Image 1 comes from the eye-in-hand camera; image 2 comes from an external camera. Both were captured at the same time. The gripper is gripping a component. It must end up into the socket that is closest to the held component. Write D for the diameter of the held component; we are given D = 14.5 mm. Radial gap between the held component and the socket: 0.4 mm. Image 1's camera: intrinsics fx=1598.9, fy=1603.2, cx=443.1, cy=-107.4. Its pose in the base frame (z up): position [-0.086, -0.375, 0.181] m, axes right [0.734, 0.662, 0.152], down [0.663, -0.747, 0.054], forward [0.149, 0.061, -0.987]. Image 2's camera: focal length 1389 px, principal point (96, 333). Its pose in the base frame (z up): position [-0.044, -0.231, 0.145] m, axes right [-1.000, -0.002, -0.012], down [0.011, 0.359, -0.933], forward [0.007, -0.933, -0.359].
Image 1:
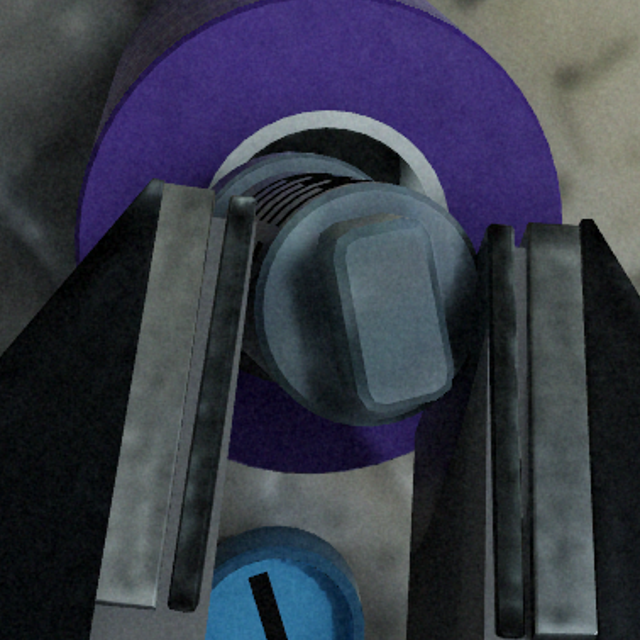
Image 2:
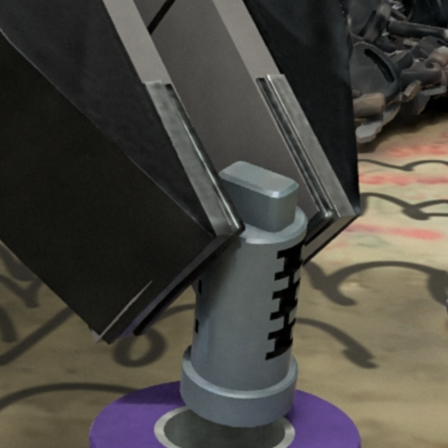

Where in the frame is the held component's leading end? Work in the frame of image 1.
(288, 261)
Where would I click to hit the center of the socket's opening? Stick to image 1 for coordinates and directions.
(324, 236)
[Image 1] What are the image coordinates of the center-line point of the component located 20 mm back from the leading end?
(350, 292)
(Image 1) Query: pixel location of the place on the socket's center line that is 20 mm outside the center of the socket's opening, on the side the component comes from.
(352, 328)
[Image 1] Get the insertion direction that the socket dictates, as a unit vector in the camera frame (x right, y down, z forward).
[-0.15, -0.05, 0.99]
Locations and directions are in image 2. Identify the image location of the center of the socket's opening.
(224, 430)
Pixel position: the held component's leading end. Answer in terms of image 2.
(236, 394)
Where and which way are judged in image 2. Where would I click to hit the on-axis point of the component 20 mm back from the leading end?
(250, 258)
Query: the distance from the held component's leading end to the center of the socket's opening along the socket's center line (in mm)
4.0 mm
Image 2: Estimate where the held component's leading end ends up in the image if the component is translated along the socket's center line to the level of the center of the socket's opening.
(236, 422)
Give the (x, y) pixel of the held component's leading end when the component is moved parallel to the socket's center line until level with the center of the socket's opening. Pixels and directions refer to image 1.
(285, 245)
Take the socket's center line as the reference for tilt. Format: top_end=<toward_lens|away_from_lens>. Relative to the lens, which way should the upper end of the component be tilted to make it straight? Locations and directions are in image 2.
top_end=away_from_lens
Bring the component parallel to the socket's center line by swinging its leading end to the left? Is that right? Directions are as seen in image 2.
no
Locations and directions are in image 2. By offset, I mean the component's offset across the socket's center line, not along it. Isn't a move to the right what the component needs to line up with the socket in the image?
No
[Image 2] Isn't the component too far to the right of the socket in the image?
Yes
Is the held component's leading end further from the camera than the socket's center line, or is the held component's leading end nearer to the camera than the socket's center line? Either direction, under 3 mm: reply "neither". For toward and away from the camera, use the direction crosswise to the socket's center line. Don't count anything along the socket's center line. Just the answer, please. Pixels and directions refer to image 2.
neither
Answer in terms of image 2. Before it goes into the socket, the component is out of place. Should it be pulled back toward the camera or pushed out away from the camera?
Pulled back
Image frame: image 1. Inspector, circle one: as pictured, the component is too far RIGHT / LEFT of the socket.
Left
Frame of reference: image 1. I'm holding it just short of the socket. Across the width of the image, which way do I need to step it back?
To the right.
